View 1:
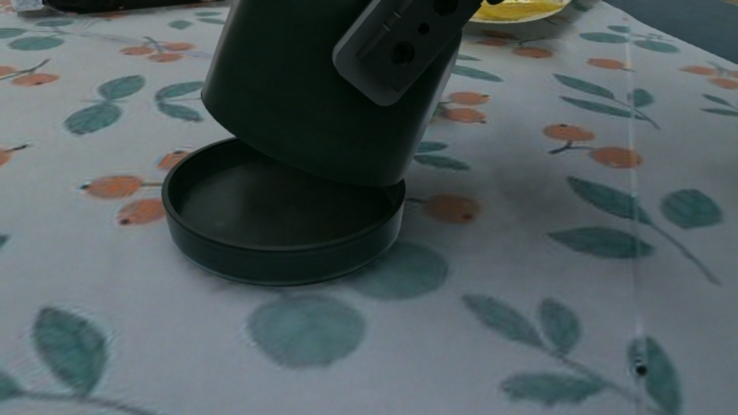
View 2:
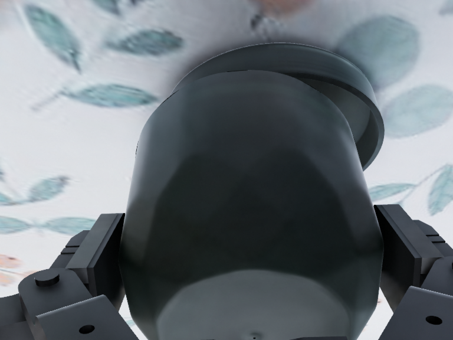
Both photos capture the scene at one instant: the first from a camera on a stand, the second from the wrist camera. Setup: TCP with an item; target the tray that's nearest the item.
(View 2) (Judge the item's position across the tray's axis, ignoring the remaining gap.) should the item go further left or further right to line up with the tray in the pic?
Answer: further right
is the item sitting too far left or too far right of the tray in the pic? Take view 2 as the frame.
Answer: too far left
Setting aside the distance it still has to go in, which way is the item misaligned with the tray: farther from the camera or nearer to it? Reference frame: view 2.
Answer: Nearer
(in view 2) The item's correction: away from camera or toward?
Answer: Away from the camera.
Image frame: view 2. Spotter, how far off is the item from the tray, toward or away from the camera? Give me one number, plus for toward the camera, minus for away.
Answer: +9.7 mm
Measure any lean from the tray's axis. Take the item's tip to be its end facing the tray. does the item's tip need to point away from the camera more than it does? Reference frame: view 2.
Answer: no
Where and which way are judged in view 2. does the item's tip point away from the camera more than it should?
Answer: yes
